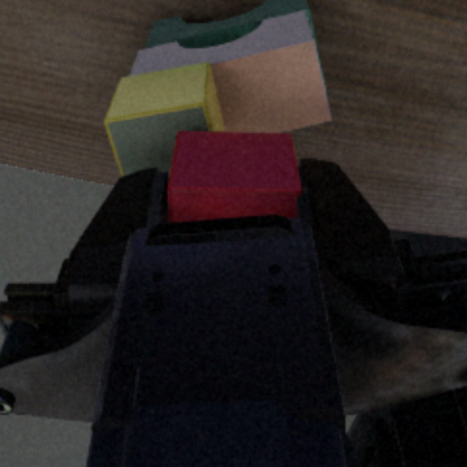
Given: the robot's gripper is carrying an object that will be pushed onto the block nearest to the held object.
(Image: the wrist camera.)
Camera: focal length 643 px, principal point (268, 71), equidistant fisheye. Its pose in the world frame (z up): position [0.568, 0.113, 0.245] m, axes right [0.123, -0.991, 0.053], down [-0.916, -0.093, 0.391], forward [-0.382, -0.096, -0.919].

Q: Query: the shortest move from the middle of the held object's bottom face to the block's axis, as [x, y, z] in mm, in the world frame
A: [1.0, 18.8, 0.0]
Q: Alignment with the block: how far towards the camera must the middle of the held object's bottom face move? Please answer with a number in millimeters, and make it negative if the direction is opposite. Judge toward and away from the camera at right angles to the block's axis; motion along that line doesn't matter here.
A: 1
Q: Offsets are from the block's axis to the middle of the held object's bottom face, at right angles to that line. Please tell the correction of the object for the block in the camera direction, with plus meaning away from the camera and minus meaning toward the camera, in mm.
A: -1 mm
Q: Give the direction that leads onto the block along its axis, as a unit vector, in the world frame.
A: [0.00, 0.00, -1.00]
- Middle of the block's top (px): (166, 158)
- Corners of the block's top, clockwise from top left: (101, 120), (206, 102), (228, 193), (130, 208)
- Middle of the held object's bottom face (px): (233, 176)
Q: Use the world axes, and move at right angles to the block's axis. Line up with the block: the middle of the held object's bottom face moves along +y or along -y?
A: +y
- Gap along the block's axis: 5 mm
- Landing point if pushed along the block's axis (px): (233, 167)
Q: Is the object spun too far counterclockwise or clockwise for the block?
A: Clockwise
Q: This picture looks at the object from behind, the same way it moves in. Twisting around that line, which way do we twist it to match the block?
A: Counterclockwise.
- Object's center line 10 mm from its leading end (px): (233, 196)
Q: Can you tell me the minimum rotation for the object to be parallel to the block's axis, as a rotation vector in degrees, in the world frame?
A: [0, -2, 0]
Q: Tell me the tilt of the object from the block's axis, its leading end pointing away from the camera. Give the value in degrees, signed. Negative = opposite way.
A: 2
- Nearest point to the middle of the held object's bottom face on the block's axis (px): (164, 168)
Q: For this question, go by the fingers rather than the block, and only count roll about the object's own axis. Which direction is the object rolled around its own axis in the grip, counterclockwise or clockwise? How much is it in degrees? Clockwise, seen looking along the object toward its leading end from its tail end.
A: 6° clockwise
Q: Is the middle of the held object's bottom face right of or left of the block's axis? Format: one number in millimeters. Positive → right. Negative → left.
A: 19
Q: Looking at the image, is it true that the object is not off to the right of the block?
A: No
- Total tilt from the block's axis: 2°
